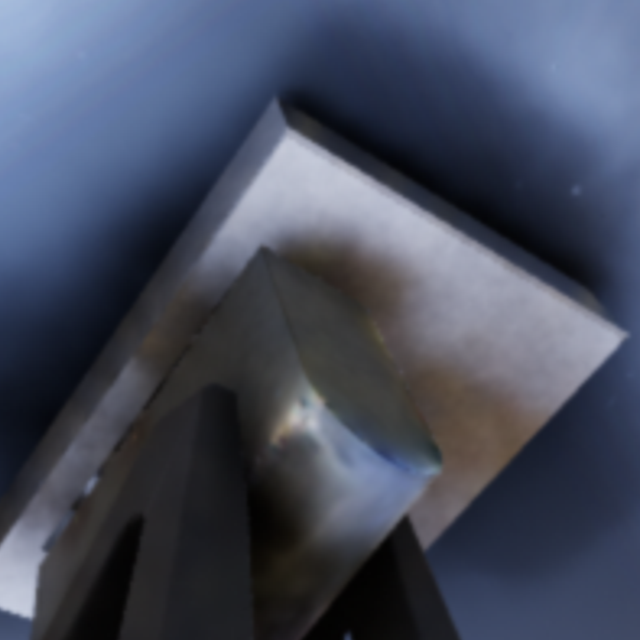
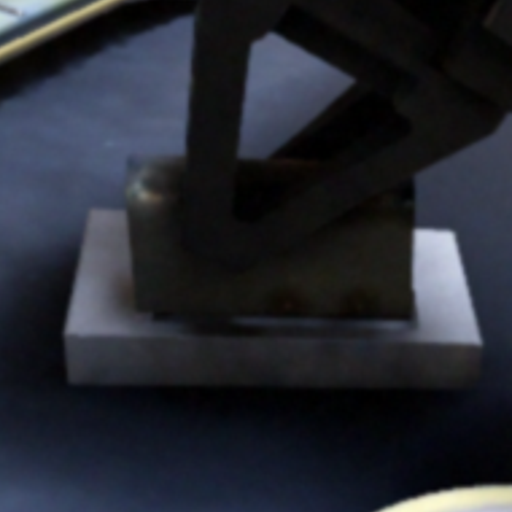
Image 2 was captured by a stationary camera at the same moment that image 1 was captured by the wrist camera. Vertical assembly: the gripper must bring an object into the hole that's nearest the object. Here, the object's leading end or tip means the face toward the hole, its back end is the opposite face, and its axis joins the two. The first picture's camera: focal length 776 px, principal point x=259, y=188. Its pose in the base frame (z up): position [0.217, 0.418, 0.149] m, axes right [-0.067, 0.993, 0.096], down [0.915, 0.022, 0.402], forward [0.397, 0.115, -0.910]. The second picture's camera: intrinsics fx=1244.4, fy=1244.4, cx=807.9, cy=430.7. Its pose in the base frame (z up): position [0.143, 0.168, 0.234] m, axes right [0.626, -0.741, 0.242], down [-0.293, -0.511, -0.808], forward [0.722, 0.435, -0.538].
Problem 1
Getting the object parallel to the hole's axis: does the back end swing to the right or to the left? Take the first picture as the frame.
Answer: Left
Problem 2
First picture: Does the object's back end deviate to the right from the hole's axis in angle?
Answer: Yes
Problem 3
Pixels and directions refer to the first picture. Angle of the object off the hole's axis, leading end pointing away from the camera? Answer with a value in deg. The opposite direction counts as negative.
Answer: 0
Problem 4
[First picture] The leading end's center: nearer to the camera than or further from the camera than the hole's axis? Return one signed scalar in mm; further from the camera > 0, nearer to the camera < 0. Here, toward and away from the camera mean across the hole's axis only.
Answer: -2.4
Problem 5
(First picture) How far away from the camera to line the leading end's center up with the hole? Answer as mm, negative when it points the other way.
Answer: 2.4
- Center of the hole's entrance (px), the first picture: x=201, y=437
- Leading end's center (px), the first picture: x=198, y=440
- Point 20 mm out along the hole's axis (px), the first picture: x=205, y=545
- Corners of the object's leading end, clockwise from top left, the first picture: x=258, y=245, x=374, y=303, x=149, y=599, x=36, y=566
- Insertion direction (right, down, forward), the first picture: [-0.10, -0.40, 0.91]
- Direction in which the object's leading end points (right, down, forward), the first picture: [-0.17, -0.41, 0.90]
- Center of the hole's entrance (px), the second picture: x=286, y=304
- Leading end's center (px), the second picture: x=279, y=296
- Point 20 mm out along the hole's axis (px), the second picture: x=288, y=234
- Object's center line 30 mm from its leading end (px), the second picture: x=277, y=185
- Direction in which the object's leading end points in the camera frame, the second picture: [-0.19, 0.84, 0.50]
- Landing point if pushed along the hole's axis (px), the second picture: x=279, y=307
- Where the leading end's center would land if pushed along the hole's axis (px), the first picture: x=198, y=425
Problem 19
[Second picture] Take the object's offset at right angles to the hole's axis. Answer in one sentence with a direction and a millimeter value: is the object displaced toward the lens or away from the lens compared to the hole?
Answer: It is displaced 1.7 mm toward the lens.
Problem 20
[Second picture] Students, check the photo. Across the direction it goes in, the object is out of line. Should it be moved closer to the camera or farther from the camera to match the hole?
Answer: Farther
